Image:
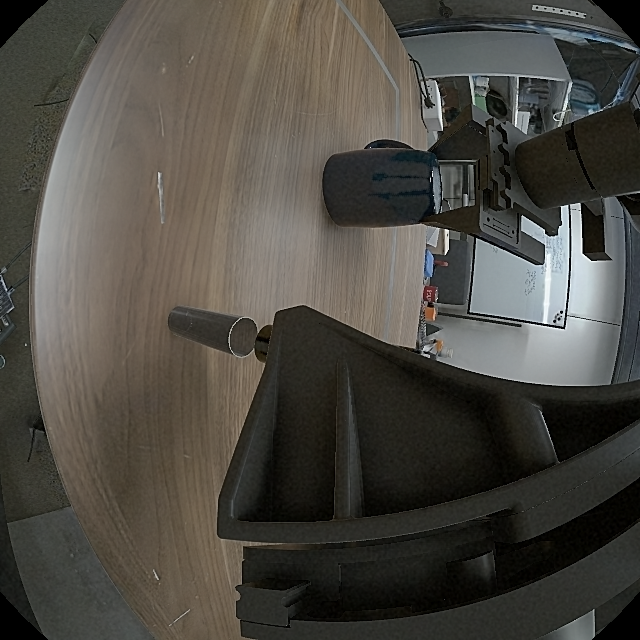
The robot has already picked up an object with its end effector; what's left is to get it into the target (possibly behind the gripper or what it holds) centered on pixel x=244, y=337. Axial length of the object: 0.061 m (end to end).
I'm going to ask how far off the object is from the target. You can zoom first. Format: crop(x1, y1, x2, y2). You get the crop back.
crop(200, 290, 300, 390)
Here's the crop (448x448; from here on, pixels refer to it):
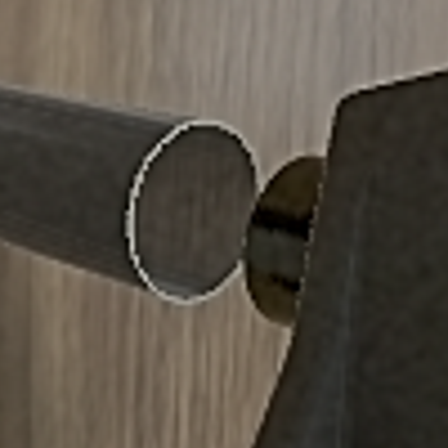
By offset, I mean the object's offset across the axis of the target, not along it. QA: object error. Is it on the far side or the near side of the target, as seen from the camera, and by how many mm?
Near side, 4.2 mm
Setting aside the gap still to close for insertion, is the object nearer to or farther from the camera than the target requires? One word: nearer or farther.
nearer
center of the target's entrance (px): (199, 212)
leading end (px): (297, 240)
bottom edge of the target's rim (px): (179, 298)
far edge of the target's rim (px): (257, 227)
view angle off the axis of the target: 45 degrees
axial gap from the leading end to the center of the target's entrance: 17.1 mm
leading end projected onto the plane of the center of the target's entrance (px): (170, 207)
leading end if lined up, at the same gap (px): (326, 244)
